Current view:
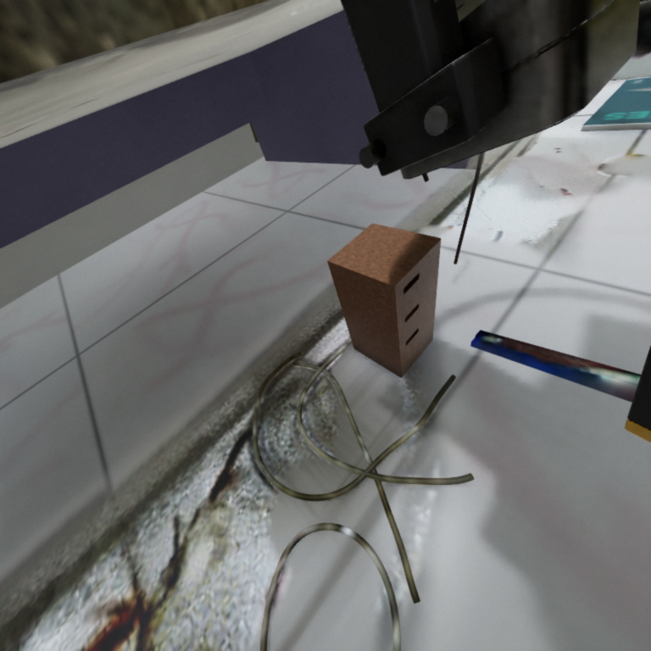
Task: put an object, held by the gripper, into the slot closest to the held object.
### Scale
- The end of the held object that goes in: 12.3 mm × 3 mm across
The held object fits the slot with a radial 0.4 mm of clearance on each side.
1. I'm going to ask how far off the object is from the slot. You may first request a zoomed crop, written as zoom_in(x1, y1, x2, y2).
zoom_in(330, 180, 620, 470)
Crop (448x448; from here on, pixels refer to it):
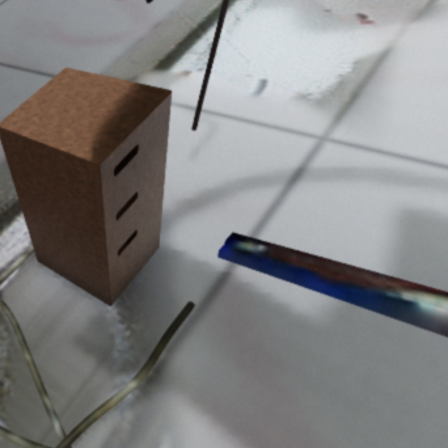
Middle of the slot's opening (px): x=127, y=206
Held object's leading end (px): x=224, y=244
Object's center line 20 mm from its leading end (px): x=307, y=270
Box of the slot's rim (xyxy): [115, 190, 137, 222]
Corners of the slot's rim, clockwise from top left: x=137, y=190, x=137, y=197, x=116, y=222, x=115, y=214
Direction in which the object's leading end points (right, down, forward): [-0.64, -0.29, 0.71]
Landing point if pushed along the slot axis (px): x=126, y=202

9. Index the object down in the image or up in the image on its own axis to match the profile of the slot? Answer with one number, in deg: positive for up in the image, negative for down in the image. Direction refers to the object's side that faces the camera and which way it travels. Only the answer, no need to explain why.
-15

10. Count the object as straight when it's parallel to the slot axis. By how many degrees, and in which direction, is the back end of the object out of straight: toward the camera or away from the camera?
7°, toward the camera

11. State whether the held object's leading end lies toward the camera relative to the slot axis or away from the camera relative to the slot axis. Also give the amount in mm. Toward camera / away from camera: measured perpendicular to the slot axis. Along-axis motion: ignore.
2.1 mm toward

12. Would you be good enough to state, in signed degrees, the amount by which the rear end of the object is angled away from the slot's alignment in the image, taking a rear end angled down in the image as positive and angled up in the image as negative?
-6°
